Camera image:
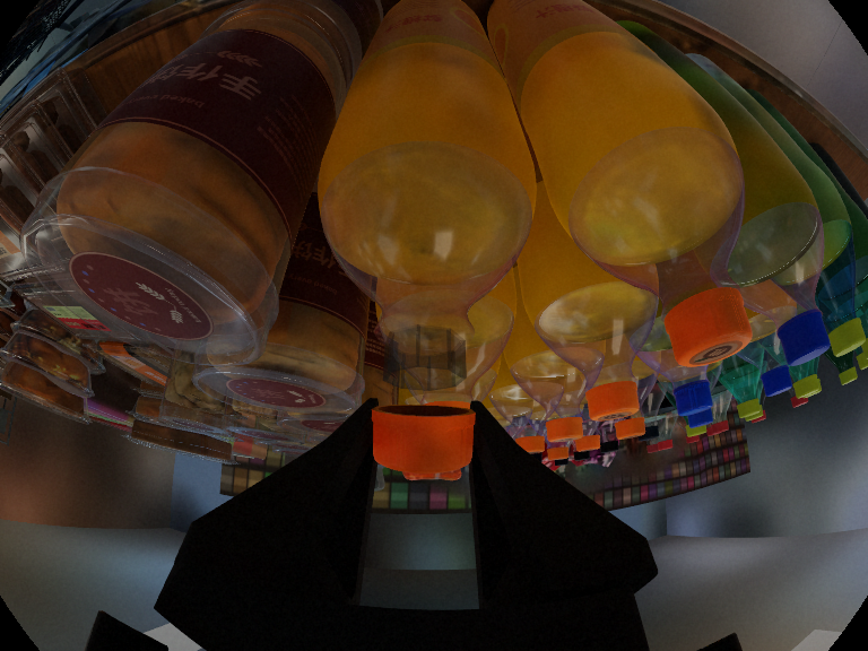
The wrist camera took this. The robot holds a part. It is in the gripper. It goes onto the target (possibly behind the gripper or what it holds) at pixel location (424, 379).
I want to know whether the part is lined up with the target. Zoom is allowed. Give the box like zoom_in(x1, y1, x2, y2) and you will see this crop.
zoom_in(360, 350, 500, 490)
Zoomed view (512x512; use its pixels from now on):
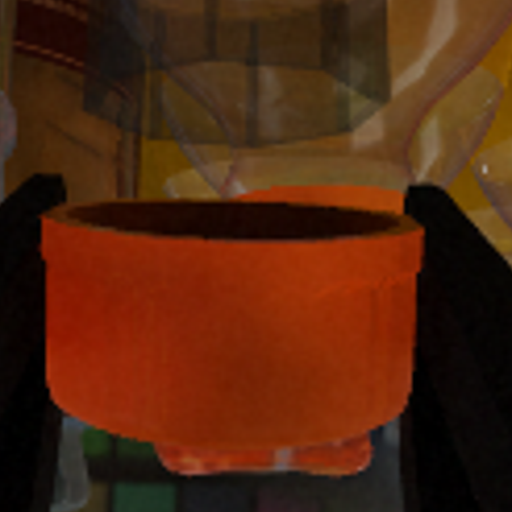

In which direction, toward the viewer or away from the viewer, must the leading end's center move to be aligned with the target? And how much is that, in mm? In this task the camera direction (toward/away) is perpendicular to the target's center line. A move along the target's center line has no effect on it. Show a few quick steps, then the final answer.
Leading end at [233, 217], target at [233, 106]
Gap along the axis ≈ 9.6 mm
Pushed straight on, it lands at [234, 107]
Its miss has a component of 1.0 px away from the viewer
Scale that way ≈ 3.52 px/mm
Offset = 1.0 / 3.52 = 0.3 mm
Answer: Toward, 0.3 mm

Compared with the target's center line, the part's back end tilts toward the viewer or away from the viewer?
Away

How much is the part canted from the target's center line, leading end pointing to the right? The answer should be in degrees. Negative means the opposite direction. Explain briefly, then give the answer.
Leading end at [233, 217]
10 mm back along its center line: [229, 335]
If it were straight, that would be at [232, 336]
The difference has a component of 2.2 px to the left
At about 12.3 px/mm, that's 2.2 / 12.3 = 0.2 mm
Its back end leans asin(0.2 / 10) = 1° that way, so its leading end points to the right
Answer: 1

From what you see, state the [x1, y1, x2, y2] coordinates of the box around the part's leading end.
[40, 198, 425, 242]

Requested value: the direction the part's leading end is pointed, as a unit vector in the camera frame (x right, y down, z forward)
[0.03, -0.99, 0.13]

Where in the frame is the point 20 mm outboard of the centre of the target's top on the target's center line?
[231, 340]
